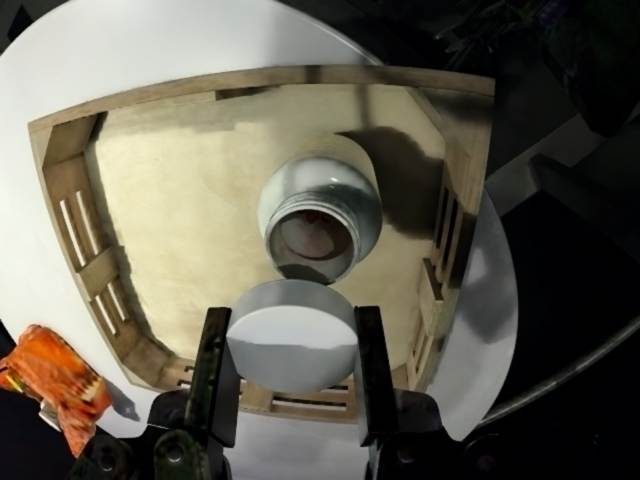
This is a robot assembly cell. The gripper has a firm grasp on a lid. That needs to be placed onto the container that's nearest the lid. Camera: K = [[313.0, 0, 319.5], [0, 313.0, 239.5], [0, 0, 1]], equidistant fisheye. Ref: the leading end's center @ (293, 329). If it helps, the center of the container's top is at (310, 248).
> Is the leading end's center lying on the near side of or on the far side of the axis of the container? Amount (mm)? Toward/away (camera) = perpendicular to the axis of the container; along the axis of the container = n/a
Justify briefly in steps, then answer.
Leading end at (293, 329), container at (310, 248)
Gap along the axis ≈ 30.1 mm
Pushed straight on, it lands at (307, 275)
Its miss has a component of 26.1 px to the far side
Scale that way ≈ 2.22 px/mm
Offset = 26.1 / 2.22 = 11.8 mm
Final answer: 11.8 mm to the far side

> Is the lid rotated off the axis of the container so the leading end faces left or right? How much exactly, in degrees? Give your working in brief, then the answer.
Leading end at (293, 329)
10 mm back along its center line: (292, 354)
If it were straight, that would be at (287, 353)
The difference has a component of 4.8 px right
At about 3.5 px/mm, that's 4.8 / 3.5 = 1.4 mm
Its back end leans asin(1.4 / 10) = 8° that way, so its leading end points left
Final answer: 8° left

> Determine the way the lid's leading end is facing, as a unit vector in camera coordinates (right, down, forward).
[-0.03, -0.49, 0.87]

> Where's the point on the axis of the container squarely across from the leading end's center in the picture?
(295, 301)
